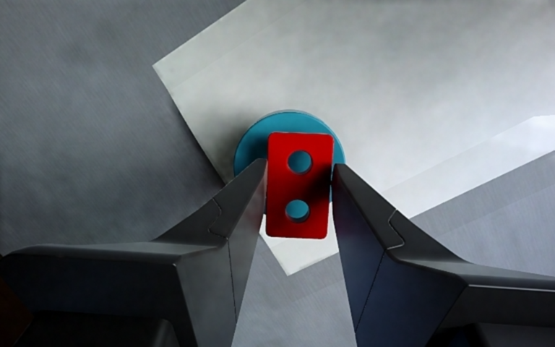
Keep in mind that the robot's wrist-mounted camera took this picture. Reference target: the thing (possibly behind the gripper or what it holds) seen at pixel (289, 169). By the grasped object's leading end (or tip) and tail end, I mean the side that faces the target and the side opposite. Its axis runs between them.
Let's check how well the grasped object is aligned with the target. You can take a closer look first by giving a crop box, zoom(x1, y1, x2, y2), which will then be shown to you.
zoom(170, 20, 420, 270)
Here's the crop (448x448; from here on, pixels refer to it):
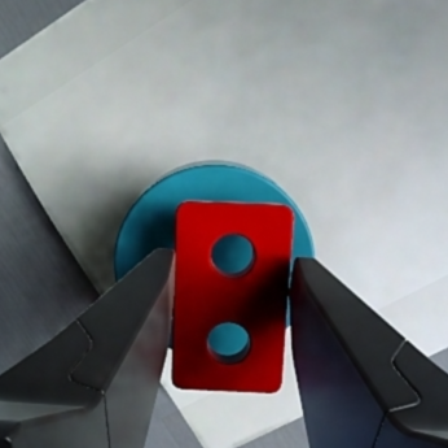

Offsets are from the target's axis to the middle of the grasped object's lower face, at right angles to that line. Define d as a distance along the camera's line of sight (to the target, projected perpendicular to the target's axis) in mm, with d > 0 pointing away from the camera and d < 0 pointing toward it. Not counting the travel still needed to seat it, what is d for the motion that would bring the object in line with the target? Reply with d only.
-3

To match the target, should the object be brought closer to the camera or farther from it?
Closer

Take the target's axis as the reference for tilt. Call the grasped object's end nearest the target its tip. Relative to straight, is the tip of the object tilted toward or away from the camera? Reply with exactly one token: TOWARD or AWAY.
AWAY

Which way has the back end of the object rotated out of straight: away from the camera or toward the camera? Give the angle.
Toward the camera, 7°
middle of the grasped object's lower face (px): (229, 294)
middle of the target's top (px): (213, 268)
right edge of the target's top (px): (316, 260)
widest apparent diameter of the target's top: 203 px
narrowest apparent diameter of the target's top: 194 px
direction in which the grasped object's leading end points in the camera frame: [0.03, -0.19, 0.98]
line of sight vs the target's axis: 17°
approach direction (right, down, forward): [0.03, -0.30, 0.95]
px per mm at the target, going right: 3.9
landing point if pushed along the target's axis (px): (227, 279)
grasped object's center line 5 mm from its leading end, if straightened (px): (230, 301)
